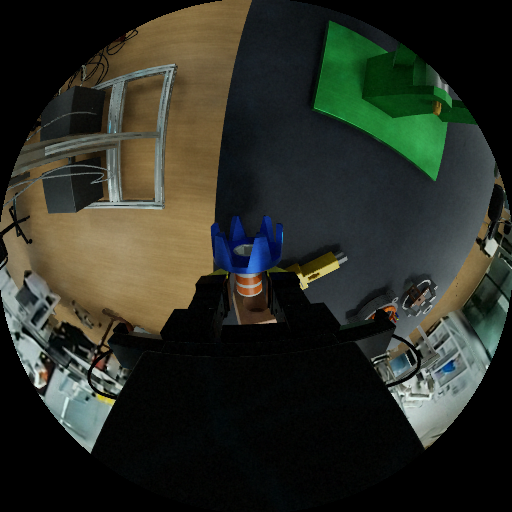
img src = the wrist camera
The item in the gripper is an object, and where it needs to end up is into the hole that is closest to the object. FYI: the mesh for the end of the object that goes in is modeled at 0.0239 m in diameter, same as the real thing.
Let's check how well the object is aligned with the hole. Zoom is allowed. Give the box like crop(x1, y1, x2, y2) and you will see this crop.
crop(170, 160, 330, 320)
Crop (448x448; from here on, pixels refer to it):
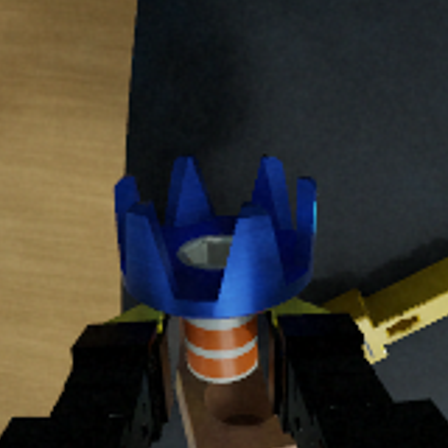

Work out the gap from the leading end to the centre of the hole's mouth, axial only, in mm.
17

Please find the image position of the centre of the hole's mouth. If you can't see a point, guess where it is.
(243, 396)

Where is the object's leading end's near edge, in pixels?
(222, 383)

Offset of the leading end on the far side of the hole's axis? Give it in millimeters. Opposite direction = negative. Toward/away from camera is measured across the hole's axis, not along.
2

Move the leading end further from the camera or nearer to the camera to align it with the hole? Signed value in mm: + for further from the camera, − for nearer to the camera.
-2

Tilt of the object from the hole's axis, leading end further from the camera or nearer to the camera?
Nearer

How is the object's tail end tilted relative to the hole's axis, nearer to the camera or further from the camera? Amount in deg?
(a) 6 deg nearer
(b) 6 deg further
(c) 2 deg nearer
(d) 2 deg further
b

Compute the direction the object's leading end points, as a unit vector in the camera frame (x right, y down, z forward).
[0.02, 0.89, 0.46]

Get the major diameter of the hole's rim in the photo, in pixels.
78

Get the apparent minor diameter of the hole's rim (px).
58

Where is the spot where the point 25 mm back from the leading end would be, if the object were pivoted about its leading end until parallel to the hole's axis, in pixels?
(219, 302)

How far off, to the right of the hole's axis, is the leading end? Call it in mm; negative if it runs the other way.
-7

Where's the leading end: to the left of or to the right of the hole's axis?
Left

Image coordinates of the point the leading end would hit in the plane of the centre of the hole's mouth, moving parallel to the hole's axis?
(224, 393)

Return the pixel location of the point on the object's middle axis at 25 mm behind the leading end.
(219, 297)

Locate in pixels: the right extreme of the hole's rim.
(282, 394)

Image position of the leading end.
(222, 360)

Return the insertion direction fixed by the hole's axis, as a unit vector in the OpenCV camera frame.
[0.01, 0.83, 0.56]

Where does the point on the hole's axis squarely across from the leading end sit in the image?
(242, 362)
